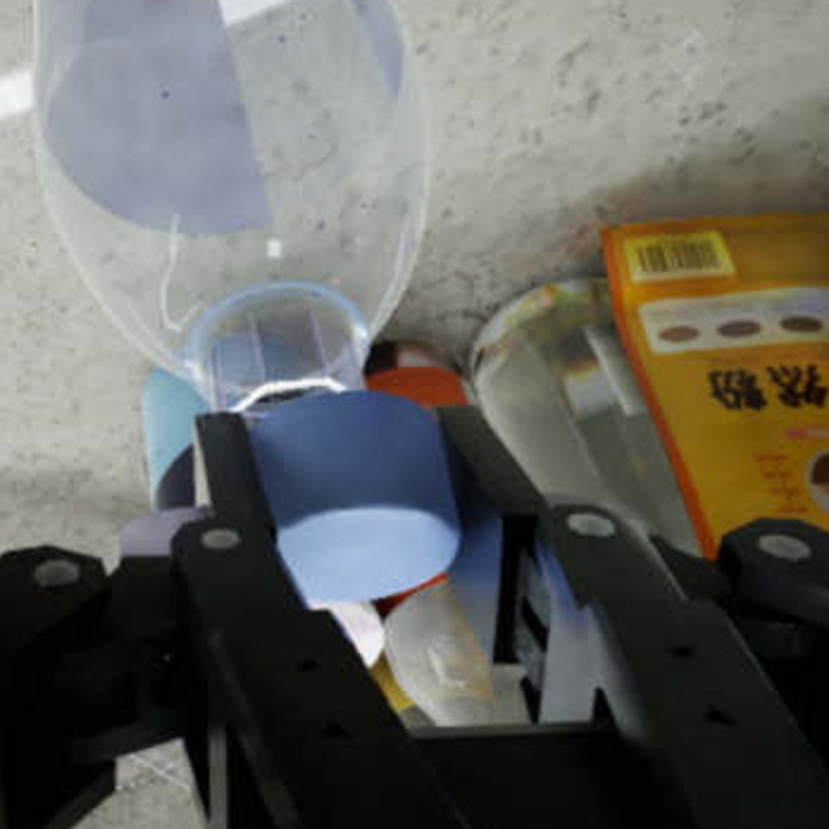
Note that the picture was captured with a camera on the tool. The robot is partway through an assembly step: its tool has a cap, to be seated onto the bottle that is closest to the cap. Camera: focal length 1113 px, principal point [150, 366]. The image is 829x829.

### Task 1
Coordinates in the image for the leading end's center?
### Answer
[338, 448]
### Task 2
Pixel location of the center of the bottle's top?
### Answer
[294, 432]
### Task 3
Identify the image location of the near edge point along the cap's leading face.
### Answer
[325, 391]
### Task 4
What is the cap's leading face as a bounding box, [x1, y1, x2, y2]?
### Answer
[238, 389, 439, 499]
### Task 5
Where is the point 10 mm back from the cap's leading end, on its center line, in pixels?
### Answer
[347, 506]
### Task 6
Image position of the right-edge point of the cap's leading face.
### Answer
[440, 432]
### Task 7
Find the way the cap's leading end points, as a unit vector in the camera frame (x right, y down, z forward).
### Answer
[-0.03, -0.79, 0.61]
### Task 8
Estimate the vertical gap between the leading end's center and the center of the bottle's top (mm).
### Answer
4.7
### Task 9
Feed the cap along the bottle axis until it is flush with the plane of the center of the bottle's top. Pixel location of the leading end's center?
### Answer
[332, 424]
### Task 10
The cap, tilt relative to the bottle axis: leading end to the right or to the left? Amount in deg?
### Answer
4 degrees right
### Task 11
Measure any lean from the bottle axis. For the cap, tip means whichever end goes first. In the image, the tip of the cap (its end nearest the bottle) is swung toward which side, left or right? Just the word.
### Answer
right
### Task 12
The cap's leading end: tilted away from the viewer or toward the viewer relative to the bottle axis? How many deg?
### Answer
7 degrees toward
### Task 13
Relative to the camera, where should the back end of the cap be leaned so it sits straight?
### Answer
Toward the camera
